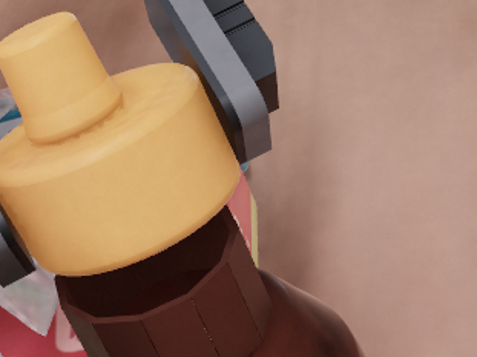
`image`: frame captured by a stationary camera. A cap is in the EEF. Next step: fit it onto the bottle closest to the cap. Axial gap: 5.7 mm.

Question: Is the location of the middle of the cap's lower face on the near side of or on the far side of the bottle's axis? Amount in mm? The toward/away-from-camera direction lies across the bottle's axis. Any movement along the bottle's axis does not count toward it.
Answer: 2.7 mm to the far side
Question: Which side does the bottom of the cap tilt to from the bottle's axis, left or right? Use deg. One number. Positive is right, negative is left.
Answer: 0.0
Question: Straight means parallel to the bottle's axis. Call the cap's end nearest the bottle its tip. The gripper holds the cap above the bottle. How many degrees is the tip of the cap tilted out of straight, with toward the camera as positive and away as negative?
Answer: +11.8°
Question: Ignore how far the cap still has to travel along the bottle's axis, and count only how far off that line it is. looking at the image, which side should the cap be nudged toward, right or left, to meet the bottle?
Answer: left
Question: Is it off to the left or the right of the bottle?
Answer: right
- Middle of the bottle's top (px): (144, 253)
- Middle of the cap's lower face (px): (139, 216)
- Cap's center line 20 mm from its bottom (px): (92, 119)
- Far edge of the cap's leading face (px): (122, 183)
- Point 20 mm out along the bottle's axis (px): (101, 165)
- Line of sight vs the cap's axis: 68.9°
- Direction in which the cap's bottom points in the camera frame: [0.42, 0.87, 0.26]
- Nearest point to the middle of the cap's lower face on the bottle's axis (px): (132, 228)
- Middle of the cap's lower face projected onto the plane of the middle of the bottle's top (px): (151, 240)
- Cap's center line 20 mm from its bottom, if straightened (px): (96, 127)
